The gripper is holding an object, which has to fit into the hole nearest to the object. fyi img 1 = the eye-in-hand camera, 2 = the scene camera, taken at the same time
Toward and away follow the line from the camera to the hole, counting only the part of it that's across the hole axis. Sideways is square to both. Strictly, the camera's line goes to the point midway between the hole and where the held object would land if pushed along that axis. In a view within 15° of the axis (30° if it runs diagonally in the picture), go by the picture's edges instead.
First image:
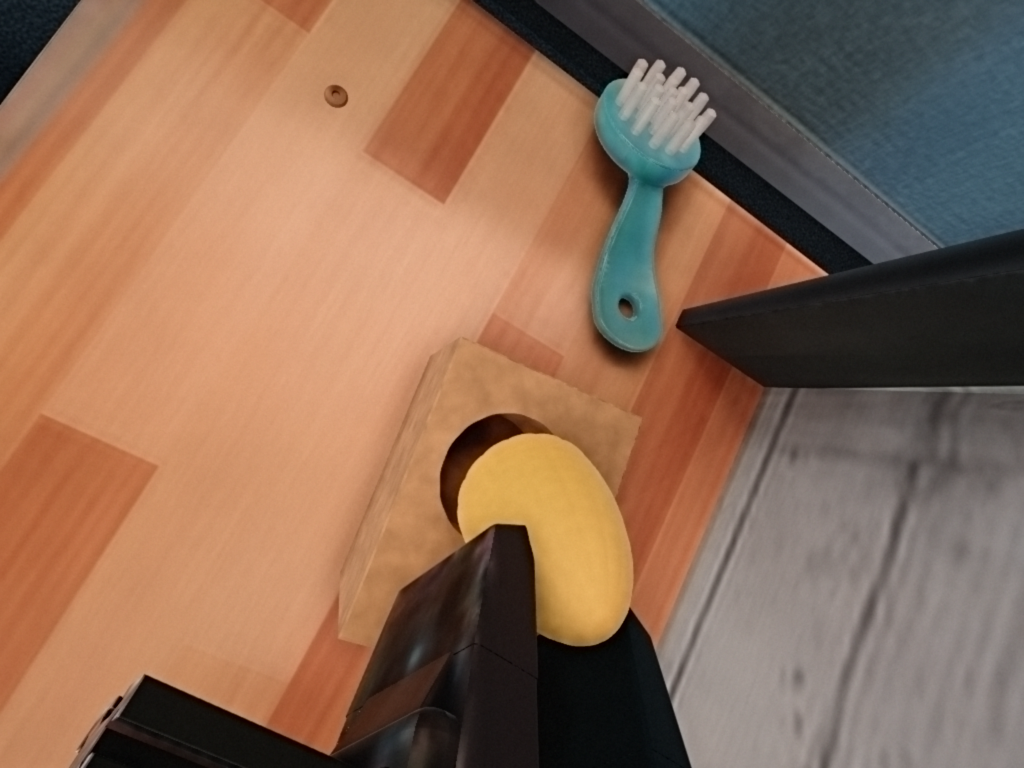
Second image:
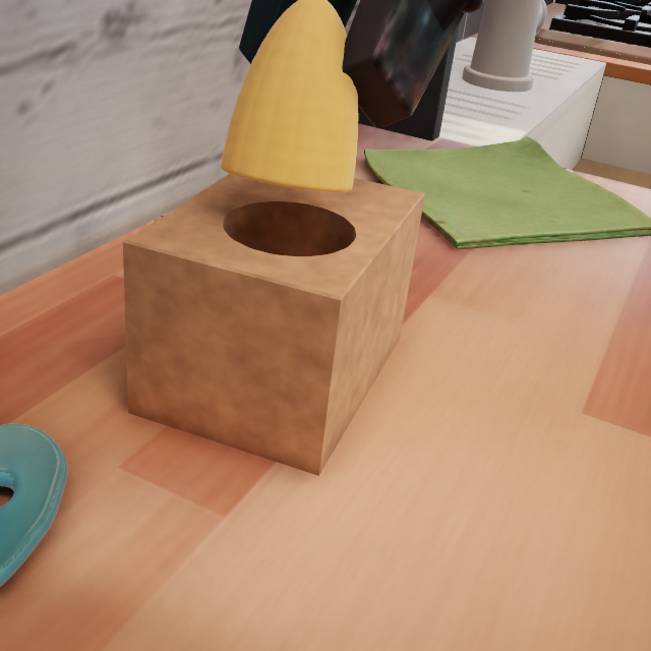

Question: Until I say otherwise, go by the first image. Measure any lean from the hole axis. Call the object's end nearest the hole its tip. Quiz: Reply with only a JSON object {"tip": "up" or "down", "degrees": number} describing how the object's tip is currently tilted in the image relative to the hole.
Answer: {"tip": "up", "degrees": 15}
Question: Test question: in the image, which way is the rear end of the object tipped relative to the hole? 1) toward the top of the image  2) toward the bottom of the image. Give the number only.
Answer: 2
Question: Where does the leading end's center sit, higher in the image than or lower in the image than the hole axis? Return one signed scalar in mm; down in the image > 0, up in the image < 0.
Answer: 2.1
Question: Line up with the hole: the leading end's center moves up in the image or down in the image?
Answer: up
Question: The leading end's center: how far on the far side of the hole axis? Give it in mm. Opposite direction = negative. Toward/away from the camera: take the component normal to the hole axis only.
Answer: 3.0
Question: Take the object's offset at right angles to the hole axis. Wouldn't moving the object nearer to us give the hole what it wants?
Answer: Yes
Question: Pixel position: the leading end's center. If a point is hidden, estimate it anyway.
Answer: [529, 502]
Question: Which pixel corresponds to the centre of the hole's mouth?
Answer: [507, 481]
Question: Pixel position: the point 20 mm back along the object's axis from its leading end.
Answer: [556, 547]
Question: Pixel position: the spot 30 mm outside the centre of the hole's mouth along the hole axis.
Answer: [554, 502]
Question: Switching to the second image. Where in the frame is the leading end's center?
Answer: [286, 180]
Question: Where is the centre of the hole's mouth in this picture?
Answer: [289, 227]
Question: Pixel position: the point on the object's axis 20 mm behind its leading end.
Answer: [299, 96]
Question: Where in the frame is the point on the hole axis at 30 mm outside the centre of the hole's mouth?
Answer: [300, 107]
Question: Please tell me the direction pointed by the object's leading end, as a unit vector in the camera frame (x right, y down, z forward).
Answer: [-0.17, 0.95, 0.26]
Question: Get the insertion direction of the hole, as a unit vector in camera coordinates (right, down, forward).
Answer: [-0.10, 0.86, 0.50]
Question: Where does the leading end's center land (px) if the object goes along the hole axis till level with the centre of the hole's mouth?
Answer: [282, 221]
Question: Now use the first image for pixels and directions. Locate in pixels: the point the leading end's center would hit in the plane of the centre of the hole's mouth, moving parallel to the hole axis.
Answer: [514, 494]
